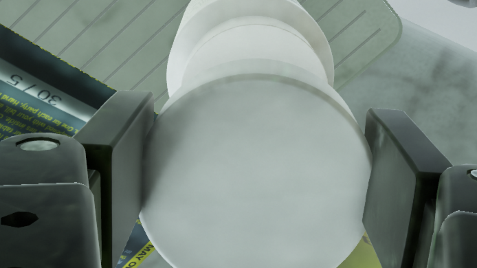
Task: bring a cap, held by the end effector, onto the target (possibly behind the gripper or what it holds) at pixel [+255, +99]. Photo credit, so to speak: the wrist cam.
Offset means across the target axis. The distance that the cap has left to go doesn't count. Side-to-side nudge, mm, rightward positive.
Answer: 3 mm
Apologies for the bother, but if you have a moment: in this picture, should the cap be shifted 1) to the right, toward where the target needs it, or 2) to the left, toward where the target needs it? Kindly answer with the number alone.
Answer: 1
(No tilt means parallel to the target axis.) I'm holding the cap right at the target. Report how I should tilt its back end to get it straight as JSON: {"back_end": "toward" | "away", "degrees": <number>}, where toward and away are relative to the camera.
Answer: {"back_end": "away", "degrees": 2.5}
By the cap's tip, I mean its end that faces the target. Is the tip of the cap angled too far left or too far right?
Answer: Too far right
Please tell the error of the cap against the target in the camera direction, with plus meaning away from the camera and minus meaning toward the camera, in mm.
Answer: +4 mm
